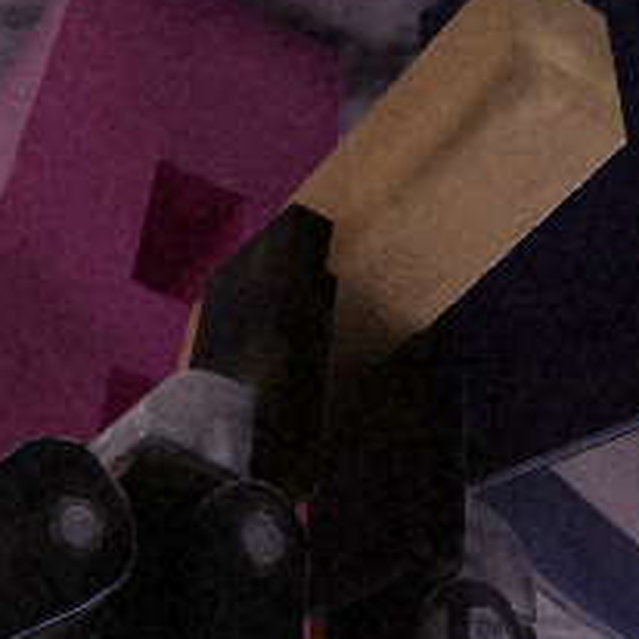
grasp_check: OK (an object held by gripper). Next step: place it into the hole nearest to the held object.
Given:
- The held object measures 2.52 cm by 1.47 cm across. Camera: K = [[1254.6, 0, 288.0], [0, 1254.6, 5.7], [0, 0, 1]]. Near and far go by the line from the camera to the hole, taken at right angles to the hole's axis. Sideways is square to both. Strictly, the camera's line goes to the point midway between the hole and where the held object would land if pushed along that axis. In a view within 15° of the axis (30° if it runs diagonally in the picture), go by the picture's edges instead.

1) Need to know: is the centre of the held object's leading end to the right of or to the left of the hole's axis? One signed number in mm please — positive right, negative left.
-0.5

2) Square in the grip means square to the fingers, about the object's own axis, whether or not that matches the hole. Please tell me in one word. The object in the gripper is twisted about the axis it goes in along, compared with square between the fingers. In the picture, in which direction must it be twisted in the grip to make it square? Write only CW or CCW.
CCW

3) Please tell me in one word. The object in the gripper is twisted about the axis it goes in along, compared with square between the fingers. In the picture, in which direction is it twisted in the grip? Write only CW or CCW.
CW

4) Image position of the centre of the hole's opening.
x=151, y=468

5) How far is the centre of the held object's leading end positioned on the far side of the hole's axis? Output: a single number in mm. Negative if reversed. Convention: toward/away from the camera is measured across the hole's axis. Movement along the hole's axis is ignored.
0.3

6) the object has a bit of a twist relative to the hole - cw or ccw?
cw

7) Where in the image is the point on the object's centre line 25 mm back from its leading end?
x=316, y=295

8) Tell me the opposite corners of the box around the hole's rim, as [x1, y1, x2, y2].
[73, 363, 217, 584]

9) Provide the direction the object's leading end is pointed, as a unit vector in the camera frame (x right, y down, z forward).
[-0.54, 0.68, 0.50]

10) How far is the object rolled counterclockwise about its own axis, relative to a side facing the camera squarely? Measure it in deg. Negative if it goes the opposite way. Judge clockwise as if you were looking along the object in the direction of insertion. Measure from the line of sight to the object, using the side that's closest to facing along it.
24.8

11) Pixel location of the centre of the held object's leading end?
x=219, y=394

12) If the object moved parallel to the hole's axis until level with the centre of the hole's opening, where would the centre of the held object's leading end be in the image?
x=149, y=464

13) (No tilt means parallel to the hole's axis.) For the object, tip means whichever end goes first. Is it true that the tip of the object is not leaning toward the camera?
No

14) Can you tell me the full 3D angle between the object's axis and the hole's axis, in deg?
4.0
